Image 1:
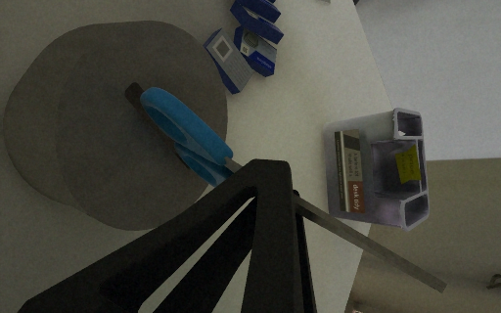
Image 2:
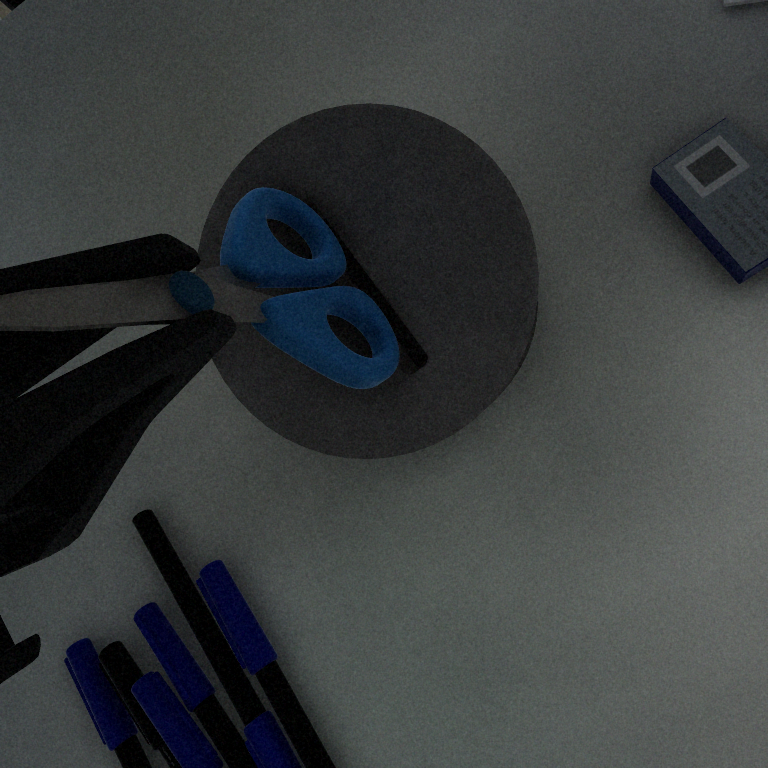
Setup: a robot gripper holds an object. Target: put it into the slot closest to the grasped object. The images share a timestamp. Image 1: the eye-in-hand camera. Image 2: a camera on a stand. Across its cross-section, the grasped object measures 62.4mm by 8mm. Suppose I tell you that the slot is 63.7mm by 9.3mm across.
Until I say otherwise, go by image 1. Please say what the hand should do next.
Tilt the object's tail end 10 deg up in the image and 12 deg away from the camera, pivoting on its leading end. Turn it 4 deg counterclockwise, as seen from its tail end. Then push it straight in.
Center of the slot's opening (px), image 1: (166, 131)
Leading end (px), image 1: (169, 132)
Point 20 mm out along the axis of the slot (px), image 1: (193, 137)
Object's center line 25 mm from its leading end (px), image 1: (195, 146)
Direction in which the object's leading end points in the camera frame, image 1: [-0.67, -0.33, 0.67]
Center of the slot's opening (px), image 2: (357, 286)
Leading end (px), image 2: (354, 284)
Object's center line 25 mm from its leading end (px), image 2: (311, 288)
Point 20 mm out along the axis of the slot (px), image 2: (341, 283)
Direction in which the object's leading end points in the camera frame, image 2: [0.42, -0.18, 0.89]
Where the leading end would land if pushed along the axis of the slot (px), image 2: (356, 285)
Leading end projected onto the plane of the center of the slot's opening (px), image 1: (165, 131)

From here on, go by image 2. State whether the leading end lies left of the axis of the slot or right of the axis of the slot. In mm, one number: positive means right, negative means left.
-0.3

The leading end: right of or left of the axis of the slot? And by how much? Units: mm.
Left, 0.3 mm

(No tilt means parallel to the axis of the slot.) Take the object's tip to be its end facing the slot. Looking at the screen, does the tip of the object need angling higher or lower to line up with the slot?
Lower

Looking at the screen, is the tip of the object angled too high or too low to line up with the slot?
Too high
